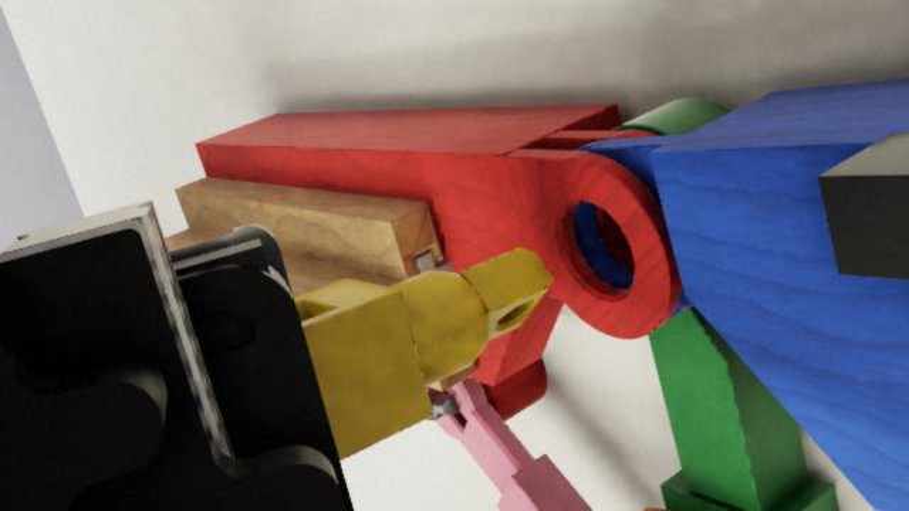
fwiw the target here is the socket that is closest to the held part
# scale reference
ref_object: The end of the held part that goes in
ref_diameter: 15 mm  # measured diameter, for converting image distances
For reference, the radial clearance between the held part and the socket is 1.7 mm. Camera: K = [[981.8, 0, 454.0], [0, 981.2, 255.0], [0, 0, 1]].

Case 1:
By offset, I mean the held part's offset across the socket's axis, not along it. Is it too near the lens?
No
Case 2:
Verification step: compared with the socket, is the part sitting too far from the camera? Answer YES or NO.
YES
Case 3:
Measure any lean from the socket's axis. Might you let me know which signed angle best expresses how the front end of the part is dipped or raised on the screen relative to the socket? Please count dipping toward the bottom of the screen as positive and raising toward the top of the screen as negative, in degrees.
+4°
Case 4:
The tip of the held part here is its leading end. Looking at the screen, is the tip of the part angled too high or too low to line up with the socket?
Too low
